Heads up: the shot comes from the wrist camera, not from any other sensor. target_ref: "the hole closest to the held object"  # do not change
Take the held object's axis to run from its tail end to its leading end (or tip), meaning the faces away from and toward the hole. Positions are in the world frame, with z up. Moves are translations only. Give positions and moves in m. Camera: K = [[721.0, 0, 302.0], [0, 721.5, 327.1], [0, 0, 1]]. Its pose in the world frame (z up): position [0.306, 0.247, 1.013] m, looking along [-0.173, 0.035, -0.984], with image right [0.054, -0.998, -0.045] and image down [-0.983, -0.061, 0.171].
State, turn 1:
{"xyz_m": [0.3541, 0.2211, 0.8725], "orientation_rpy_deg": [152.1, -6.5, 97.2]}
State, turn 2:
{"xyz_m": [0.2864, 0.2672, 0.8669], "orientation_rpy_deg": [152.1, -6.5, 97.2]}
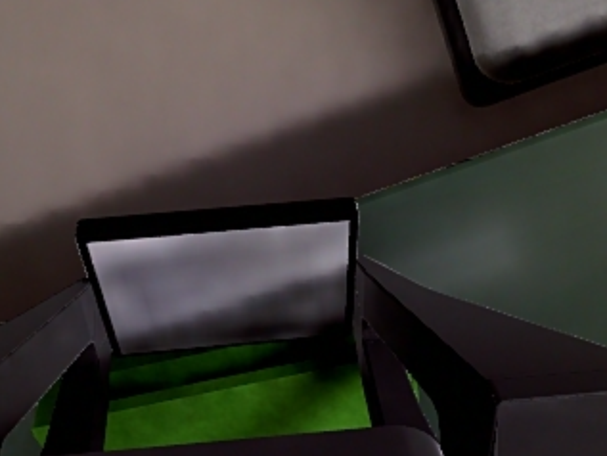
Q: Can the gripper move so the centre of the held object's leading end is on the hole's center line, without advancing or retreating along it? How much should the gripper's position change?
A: [-0.0033, 0.0087, 0.0014]

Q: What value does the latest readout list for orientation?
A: [152.1, -6.5, 97.2]
